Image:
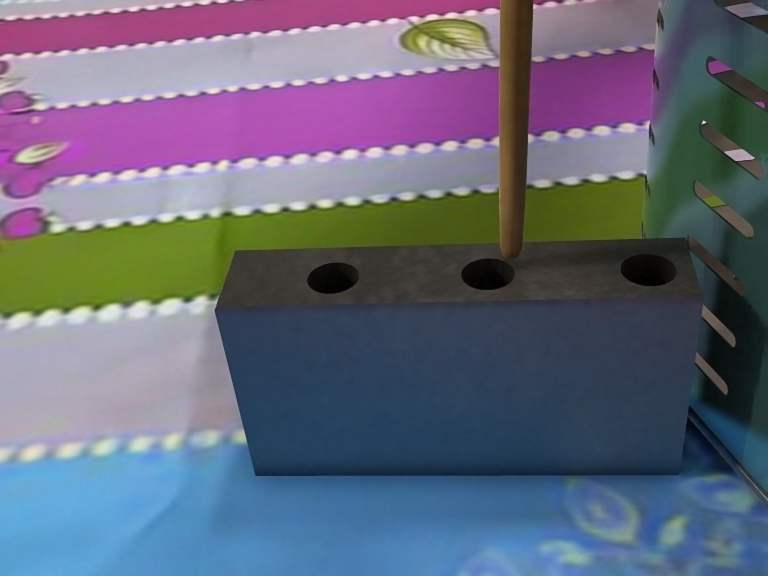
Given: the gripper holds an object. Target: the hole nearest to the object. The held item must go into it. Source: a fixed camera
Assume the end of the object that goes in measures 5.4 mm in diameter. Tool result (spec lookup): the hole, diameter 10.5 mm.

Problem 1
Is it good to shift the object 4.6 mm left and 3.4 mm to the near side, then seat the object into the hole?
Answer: Not yet. Tilt the object's top 2° left and 6° to the near side, pivoting on its bottom. Then make that move, and guide it straight in.
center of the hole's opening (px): (487, 273)
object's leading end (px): (511, 257)
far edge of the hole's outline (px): (487, 258)
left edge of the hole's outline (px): (461, 274)
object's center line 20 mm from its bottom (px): (514, 164)
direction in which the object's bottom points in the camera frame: [0.04, 0.85, 0.52]
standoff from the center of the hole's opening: 1.5 mm
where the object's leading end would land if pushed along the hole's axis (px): (511, 263)
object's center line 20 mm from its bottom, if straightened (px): (510, 169)
